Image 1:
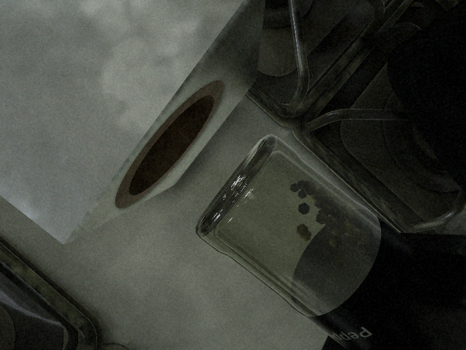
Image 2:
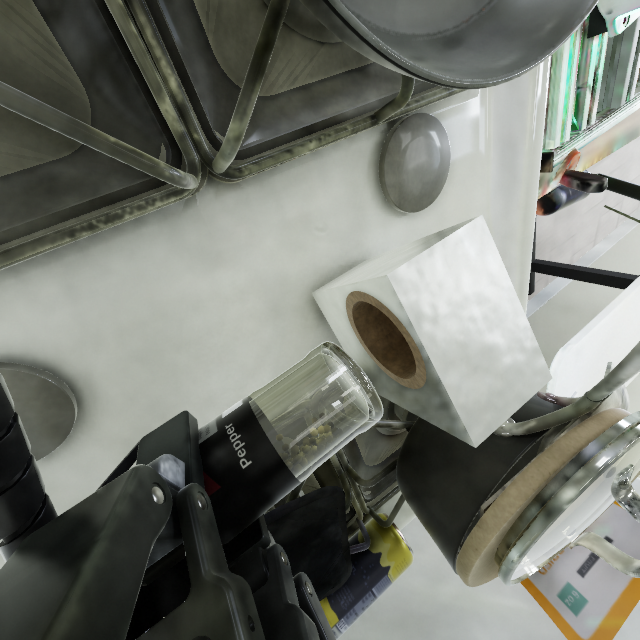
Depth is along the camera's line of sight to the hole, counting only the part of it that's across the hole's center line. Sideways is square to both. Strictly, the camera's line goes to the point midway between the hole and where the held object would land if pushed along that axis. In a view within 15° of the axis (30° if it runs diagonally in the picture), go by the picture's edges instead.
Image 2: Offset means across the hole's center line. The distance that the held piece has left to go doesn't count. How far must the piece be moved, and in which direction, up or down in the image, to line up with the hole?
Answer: 6.7 mm up
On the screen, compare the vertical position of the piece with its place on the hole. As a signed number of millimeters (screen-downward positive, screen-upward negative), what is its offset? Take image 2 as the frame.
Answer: +6.7 mm
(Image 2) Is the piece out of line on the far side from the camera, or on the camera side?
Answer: On the camera side, 5.1 mm.
